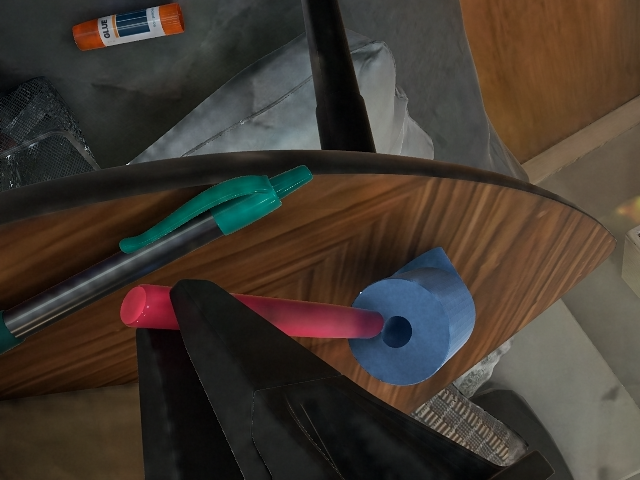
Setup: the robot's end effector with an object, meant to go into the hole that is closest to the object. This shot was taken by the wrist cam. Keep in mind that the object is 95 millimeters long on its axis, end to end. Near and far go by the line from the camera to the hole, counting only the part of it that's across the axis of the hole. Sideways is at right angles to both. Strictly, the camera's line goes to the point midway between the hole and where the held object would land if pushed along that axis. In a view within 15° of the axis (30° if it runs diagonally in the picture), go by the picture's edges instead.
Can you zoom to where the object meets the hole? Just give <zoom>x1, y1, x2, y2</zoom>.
<zoom>290, 240, 440, 390</zoom>
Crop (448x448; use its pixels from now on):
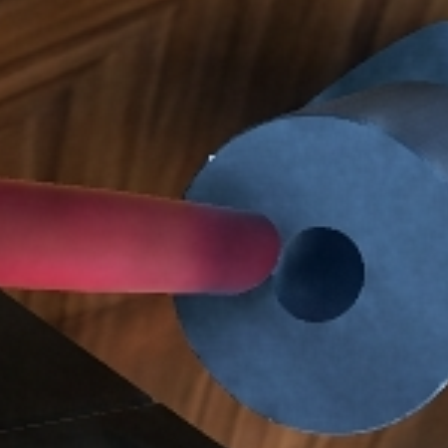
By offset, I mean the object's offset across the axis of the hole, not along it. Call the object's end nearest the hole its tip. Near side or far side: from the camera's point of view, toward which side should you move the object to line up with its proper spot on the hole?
Near side
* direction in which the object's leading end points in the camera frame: [0.60, 0.15, 0.79]
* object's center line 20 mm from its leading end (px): [150, 241]
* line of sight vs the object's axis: 32°
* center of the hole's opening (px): [318, 274]
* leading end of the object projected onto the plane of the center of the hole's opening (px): [260, 247]
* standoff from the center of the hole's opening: 1.7 mm
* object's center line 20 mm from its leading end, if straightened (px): [190, 283]
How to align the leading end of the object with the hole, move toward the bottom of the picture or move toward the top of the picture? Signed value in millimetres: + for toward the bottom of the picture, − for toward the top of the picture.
+5.5
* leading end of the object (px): [255, 250]
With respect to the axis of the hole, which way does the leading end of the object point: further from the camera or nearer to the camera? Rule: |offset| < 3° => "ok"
nearer
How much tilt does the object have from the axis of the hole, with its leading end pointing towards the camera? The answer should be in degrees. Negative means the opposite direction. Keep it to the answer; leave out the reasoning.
+6
